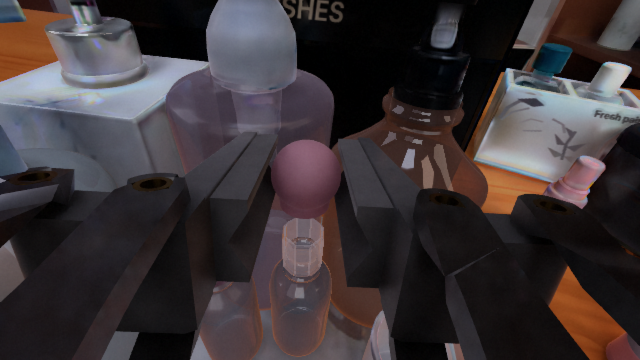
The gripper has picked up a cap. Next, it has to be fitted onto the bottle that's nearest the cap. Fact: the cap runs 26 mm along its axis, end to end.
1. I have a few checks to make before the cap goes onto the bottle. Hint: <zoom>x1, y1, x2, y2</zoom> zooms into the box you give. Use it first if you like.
<zoom>200, 100, 370, 270</zoom>
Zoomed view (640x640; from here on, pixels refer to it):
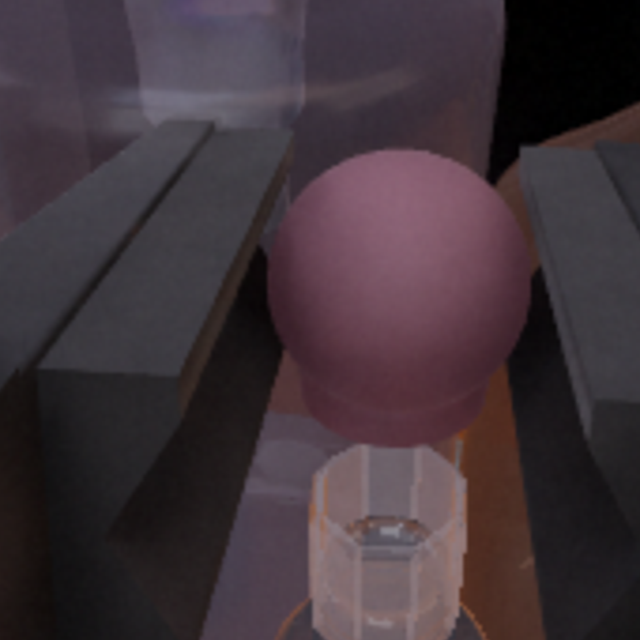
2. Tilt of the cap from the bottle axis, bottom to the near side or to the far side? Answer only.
Near side
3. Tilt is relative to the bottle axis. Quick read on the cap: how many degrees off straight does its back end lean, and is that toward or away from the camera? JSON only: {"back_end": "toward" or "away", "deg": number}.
{"back_end": "away", "deg": 4}
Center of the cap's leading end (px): (393,386)
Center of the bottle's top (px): (390,493)
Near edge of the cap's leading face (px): (390,449)
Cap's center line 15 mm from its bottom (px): (401,264)
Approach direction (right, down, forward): [-0.07, 0.78, 0.63]
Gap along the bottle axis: 16.5 mm
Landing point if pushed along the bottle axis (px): (388,493)
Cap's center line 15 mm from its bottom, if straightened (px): (398,271)
